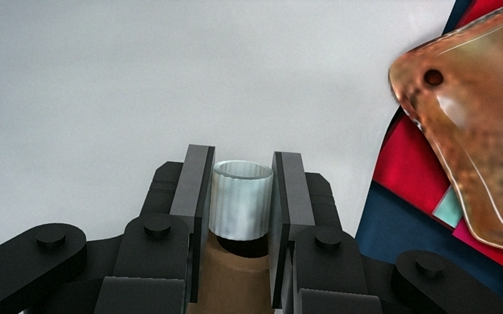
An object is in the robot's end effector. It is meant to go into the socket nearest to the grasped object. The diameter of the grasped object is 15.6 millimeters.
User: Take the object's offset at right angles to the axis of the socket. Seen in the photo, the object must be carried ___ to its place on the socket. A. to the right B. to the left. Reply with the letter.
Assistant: A
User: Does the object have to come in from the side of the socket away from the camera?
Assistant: No
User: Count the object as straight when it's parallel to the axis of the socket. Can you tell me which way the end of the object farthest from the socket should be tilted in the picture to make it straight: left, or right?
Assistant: Right
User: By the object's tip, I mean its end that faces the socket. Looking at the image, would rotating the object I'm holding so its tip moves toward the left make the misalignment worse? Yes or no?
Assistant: No
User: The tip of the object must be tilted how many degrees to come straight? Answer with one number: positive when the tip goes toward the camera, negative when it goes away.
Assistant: -9°
